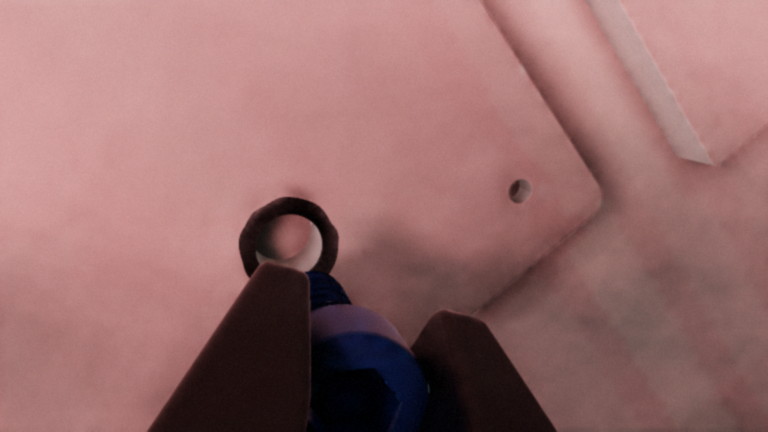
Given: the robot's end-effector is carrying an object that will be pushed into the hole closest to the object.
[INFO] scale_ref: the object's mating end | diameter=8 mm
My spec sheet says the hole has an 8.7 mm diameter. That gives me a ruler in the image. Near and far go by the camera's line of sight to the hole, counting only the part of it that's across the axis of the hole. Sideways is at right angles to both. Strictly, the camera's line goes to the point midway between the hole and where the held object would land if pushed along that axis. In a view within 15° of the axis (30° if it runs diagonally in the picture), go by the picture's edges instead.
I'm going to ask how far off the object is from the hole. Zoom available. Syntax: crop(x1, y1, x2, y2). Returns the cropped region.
crop(150, 110, 470, 430)
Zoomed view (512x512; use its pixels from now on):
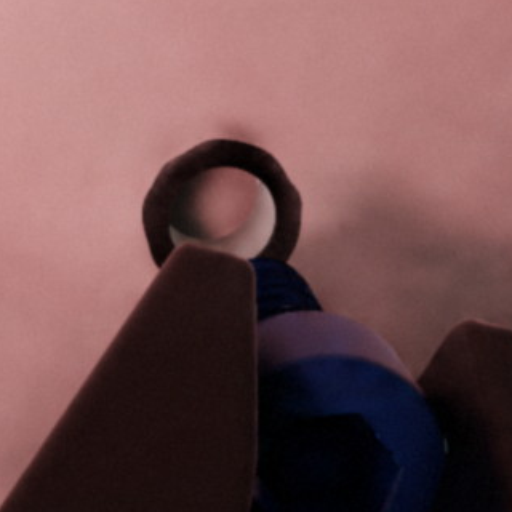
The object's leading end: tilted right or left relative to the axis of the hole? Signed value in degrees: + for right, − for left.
1
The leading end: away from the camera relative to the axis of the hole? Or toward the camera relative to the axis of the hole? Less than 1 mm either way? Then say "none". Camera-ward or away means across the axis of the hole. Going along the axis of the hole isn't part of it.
Away
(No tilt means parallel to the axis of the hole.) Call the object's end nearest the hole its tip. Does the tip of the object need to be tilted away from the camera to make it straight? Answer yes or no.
no
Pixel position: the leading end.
[256, 310]
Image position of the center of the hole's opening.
[223, 220]
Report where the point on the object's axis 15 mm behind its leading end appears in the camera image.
[287, 386]
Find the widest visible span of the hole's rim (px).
110
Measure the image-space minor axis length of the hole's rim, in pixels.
102
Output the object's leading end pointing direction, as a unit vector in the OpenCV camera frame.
[-0.21, -0.19, 0.96]
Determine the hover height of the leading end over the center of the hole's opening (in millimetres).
15.5
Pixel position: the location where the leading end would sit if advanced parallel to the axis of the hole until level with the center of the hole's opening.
[225, 249]
